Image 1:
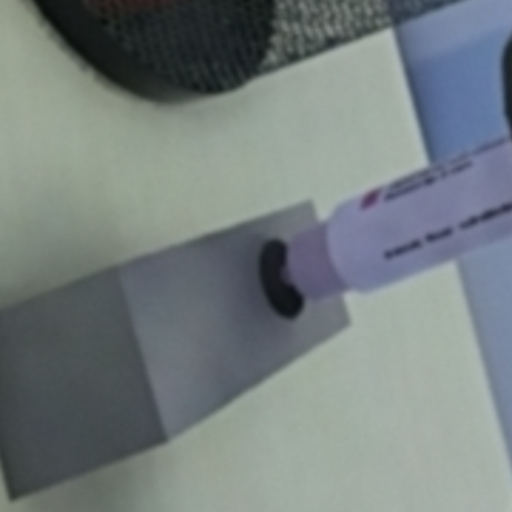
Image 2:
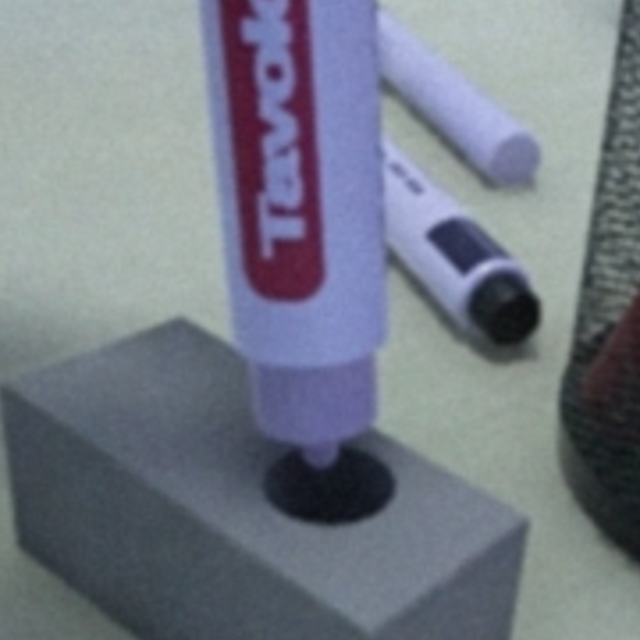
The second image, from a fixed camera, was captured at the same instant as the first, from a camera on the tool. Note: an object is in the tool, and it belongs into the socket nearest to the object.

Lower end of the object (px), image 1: (284, 276)
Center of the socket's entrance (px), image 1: (282, 278)
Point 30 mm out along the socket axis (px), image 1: (430, 221)
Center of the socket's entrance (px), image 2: (330, 483)
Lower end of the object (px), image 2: (321, 465)
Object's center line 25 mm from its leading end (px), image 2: (307, 263)
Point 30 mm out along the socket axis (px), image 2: (343, 253)
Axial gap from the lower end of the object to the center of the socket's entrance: 1.4 mm
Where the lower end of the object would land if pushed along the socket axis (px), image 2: (320, 475)
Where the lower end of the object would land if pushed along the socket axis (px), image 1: (277, 279)

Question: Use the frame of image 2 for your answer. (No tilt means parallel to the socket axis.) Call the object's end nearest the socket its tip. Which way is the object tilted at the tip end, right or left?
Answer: Right

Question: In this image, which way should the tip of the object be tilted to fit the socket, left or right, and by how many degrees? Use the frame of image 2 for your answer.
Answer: Left, 6 degrees

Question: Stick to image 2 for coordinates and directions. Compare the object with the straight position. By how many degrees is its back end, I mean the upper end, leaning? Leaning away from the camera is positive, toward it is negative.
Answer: +7°

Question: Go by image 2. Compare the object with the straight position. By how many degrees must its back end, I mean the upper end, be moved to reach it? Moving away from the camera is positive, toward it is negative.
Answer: -7°

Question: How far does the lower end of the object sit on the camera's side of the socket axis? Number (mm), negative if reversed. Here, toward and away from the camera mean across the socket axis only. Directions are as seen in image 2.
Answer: -1.5
